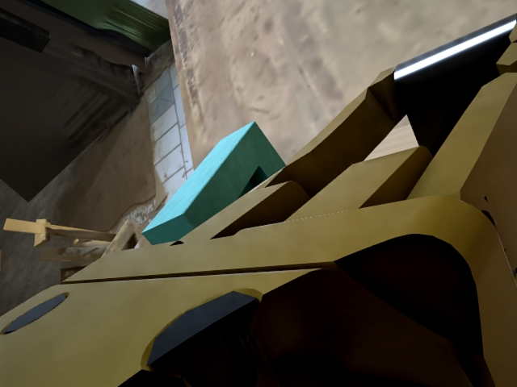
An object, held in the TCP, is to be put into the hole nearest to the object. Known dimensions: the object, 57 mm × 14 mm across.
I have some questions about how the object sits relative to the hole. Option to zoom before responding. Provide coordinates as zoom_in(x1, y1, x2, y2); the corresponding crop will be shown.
zoom_in(170, 130, 310, 270)
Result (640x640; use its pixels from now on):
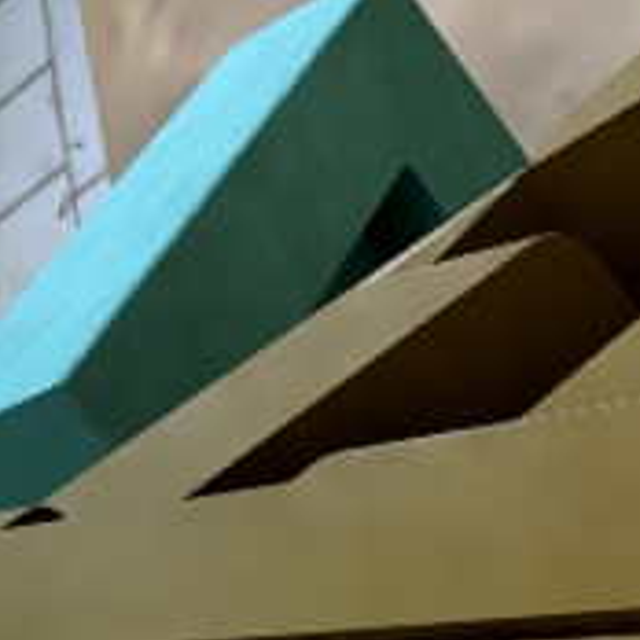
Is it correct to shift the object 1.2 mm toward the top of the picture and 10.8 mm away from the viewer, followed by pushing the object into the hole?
No. Tilt the object's back end 6 degrees toward the top of the picture and 10 degrees away from the viewer, pivoting on its leading end. Twist it 13 degrees anticlockwise, as seen from its back end. Then make that move, and slide it straight in.
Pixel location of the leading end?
(465, 270)
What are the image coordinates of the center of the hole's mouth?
(370, 303)
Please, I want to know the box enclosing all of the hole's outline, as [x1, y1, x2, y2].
[263, 161, 460, 466]
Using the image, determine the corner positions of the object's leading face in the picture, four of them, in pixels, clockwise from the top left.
(310, 316), (557, 145), (596, 232), (358, 416)
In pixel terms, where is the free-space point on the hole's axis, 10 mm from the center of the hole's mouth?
(422, 280)
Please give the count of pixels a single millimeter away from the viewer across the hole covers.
4.0
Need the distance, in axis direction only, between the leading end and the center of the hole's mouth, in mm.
24.4 mm
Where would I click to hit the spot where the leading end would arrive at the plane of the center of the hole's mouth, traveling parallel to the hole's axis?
(332, 328)
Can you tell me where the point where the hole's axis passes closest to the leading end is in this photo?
(501, 245)
